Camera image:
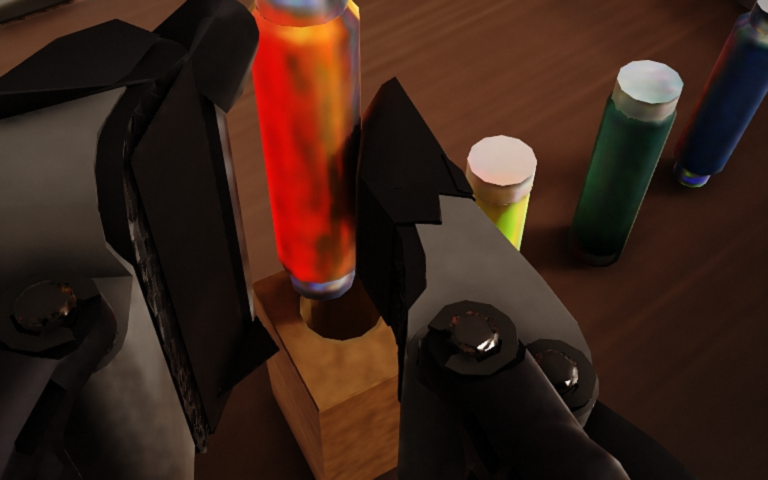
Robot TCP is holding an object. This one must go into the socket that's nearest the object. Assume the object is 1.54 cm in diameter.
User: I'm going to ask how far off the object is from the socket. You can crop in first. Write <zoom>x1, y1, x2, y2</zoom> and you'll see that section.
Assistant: <zoom>150, 20, 550, 420</zoom>
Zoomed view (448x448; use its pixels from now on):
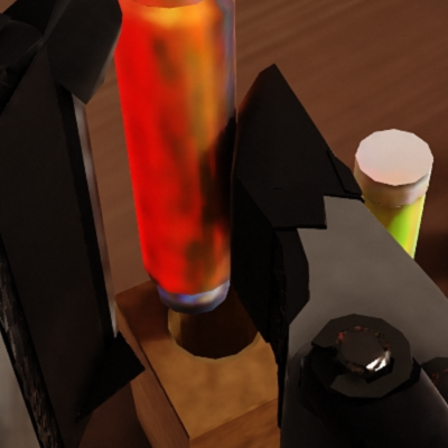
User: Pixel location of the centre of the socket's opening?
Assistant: [214, 317]
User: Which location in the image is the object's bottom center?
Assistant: [193, 286]
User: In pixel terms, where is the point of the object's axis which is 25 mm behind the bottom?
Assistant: [185, 176]
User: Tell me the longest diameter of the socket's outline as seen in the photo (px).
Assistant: 94 px
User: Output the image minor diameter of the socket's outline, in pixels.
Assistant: 78 px
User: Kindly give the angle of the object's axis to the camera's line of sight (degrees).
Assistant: 39°
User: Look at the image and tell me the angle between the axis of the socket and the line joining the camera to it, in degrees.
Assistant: 32°
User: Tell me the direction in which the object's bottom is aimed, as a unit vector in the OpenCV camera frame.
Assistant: [-0.01, 0.67, 0.74]
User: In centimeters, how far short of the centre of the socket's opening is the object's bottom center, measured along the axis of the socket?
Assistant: 0.6 cm
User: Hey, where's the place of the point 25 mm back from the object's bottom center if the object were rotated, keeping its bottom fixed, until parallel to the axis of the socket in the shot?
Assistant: [186, 188]
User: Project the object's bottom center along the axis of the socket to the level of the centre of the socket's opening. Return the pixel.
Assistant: [194, 304]
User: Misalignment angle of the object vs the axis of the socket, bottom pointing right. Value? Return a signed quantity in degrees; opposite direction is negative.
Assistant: 0
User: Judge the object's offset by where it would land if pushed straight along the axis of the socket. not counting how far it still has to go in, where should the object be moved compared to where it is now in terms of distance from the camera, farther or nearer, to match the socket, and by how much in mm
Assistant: nearer, 3 mm
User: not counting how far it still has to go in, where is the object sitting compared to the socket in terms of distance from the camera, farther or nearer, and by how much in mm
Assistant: farther, 3 mm
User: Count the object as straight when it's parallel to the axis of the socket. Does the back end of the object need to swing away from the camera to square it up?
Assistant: No
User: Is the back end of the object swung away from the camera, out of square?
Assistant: Yes
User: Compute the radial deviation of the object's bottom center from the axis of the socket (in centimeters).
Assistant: 0.4 cm
